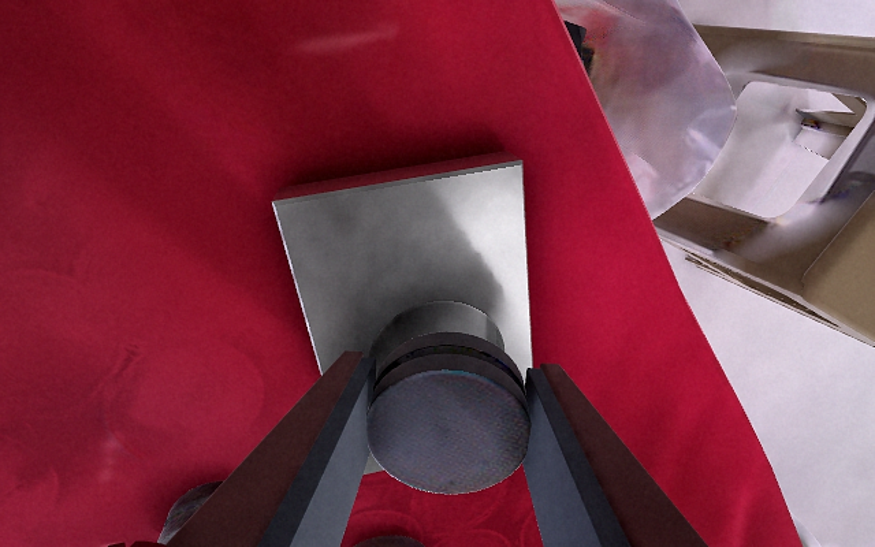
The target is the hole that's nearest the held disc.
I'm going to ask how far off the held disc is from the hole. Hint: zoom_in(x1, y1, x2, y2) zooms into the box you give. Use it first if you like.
zoom_in(290, 250, 570, 530)
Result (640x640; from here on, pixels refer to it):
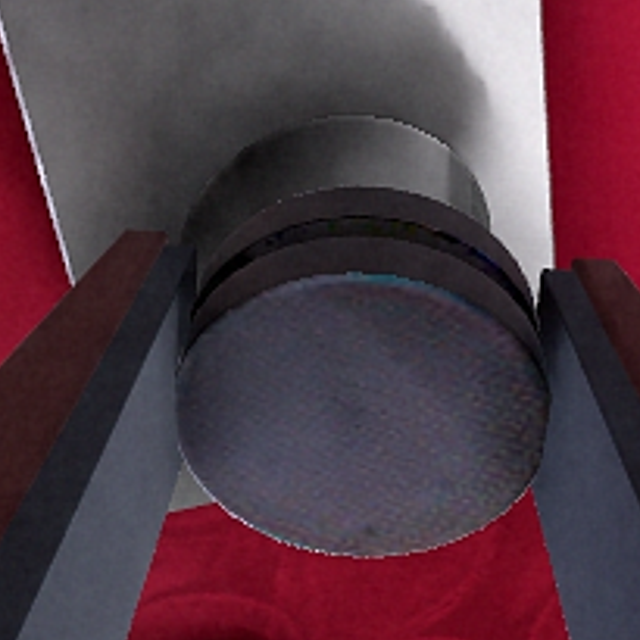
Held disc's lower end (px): (363, 326)
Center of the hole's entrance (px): (337, 257)
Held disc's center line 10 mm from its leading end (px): (361, 402)
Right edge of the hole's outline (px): (489, 212)
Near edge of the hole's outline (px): (298, 122)
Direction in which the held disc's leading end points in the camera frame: [0.05, -0.44, 0.89]
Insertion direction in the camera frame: [-0.16, -0.40, 0.90]
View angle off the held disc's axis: 41°
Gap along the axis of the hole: 13.0 mm
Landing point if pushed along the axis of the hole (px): (341, 250)
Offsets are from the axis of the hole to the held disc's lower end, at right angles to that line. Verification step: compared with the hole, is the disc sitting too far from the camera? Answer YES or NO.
NO
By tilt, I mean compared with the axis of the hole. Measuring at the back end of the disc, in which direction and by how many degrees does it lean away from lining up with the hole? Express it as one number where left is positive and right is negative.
+12°
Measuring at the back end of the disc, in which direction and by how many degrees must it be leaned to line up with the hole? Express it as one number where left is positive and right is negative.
-12°
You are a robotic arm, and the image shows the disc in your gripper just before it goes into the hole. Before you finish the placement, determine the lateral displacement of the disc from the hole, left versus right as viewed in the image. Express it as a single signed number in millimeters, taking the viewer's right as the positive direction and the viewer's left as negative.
+0.6 mm
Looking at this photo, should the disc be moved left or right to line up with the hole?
It should be moved left.
